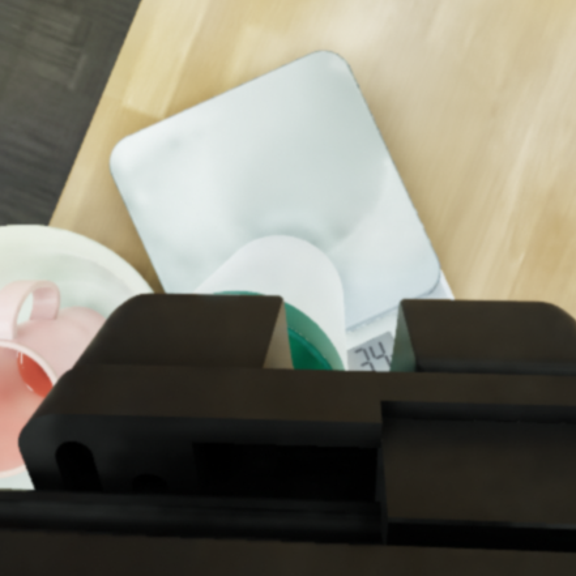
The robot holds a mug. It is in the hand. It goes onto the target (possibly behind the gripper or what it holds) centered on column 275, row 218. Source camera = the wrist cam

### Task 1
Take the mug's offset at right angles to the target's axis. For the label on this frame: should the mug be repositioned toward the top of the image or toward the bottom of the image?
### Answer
Top
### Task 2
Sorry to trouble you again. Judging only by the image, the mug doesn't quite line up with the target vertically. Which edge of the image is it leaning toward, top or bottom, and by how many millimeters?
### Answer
Bottom, 38.4 mm
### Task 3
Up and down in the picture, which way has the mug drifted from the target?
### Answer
Down
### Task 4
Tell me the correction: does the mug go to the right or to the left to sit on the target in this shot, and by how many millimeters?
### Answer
To the left, 4.5 millimeters
